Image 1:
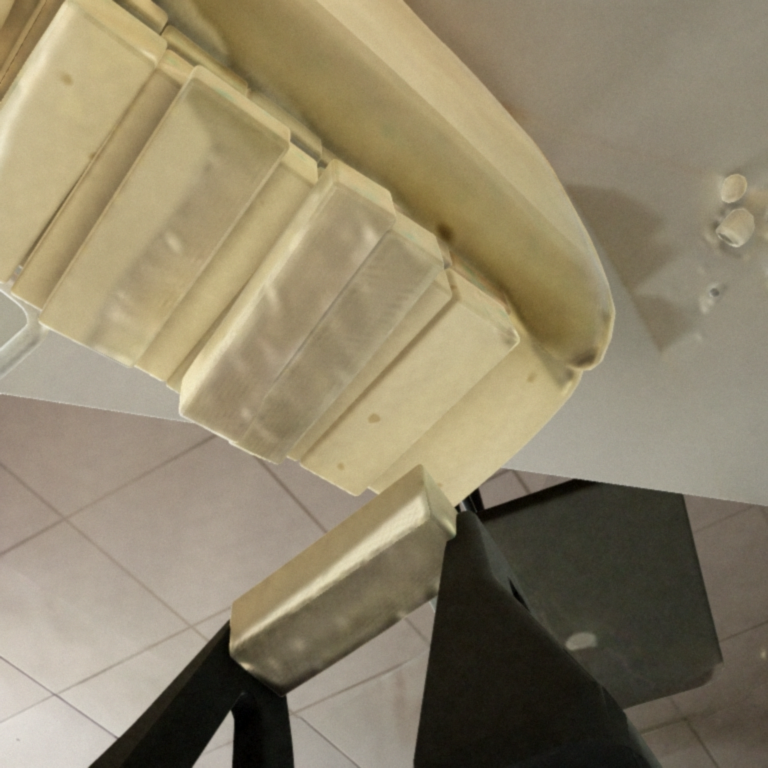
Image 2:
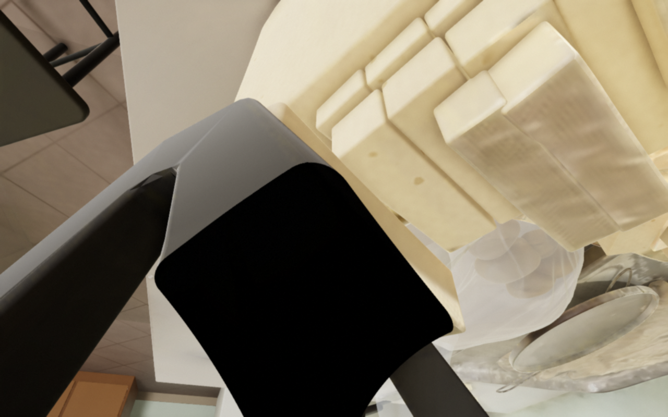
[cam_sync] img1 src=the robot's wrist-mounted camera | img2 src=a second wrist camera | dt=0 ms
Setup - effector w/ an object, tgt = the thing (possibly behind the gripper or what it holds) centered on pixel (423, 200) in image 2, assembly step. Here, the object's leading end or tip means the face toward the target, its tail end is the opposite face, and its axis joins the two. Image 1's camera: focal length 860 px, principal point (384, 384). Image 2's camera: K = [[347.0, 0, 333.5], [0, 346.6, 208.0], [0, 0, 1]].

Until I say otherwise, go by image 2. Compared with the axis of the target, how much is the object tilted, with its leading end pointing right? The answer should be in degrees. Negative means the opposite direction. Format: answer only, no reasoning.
1
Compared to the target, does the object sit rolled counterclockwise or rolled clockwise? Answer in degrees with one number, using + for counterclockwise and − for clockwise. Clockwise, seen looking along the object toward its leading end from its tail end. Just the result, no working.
-7
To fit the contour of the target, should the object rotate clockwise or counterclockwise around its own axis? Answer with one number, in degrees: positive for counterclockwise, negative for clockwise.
7
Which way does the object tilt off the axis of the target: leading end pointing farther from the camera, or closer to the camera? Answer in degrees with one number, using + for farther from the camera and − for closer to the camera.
1
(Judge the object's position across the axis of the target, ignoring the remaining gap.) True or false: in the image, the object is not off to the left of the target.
False
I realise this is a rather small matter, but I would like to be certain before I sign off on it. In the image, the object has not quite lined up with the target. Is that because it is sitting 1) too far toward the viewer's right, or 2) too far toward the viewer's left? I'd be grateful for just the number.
2
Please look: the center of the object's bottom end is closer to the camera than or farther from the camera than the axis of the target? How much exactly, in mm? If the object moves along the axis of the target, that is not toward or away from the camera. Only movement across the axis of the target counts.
Closer, 18.7 mm
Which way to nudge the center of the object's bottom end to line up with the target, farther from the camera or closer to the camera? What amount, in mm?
Farther, 18.7 mm
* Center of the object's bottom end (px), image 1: (345, 562)
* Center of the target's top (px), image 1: (405, 405)
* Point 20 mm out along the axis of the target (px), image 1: (417, 473)
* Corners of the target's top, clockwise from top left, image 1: (461, 295), (522, 341), (358, 500), (296, 465)
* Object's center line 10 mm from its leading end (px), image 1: (347, 604)
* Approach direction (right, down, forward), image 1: [-0.08, -0.56, 0.82]
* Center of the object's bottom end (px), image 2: (340, 219)
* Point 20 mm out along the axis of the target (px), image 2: (440, 270)
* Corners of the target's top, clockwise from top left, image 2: (329, 164), (385, 119), (500, 229), (448, 254)
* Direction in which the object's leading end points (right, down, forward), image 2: [0.02, -0.72, 0.69]
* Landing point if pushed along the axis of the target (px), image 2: (339, 152)
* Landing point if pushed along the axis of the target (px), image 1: (340, 494)
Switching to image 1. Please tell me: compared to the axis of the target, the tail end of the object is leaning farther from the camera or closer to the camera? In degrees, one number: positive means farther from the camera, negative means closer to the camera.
1
